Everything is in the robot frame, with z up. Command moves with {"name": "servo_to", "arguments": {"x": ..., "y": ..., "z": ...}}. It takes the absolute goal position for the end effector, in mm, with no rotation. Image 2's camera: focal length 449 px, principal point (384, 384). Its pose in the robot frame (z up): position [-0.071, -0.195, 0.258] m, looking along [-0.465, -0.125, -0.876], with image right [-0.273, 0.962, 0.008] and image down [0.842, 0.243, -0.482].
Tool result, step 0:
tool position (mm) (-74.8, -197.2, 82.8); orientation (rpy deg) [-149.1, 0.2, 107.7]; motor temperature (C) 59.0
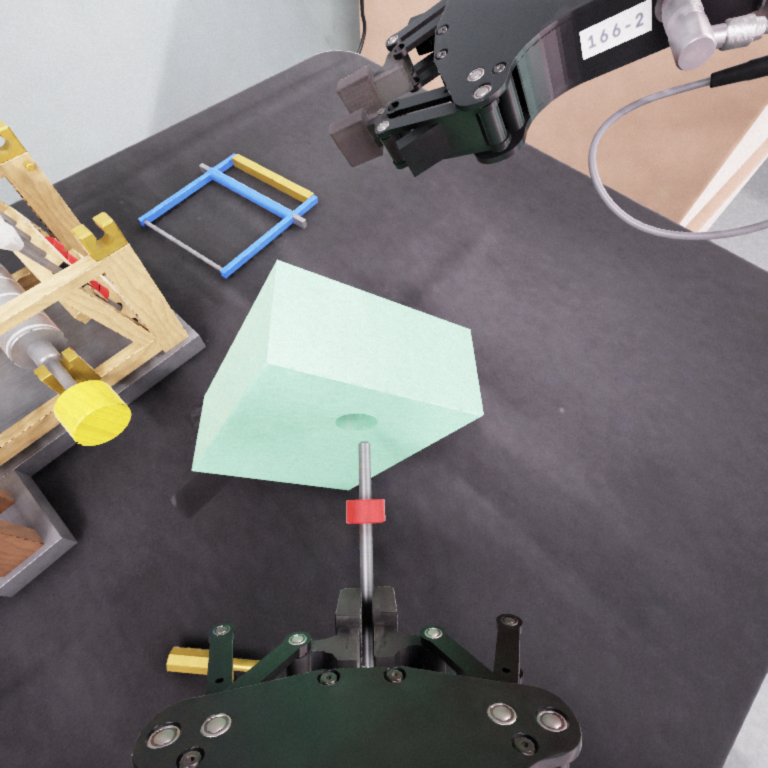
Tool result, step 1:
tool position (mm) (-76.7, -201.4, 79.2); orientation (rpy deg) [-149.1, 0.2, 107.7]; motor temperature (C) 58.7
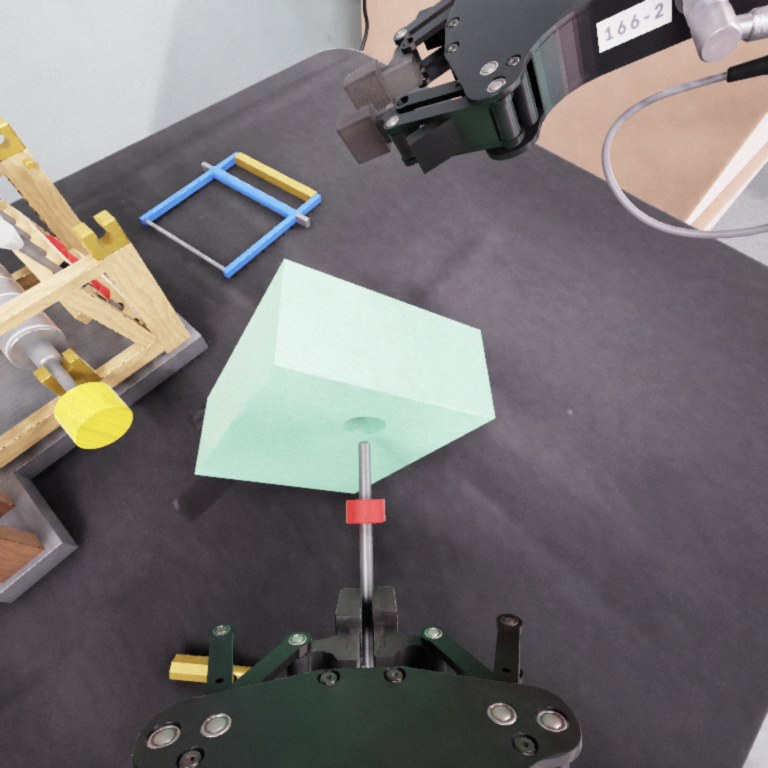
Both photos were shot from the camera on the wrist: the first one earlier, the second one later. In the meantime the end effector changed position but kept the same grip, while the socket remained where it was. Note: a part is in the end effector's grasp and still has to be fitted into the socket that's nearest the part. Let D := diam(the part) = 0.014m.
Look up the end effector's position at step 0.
(-74.8, -197.2, 82.8)

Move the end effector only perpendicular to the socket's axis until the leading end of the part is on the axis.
{"name": "servo_to", "arguments": {"x": -76.8, "y": -201.2, "z": 76.5}}

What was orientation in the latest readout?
[-149.1, 0.2, 107.7]
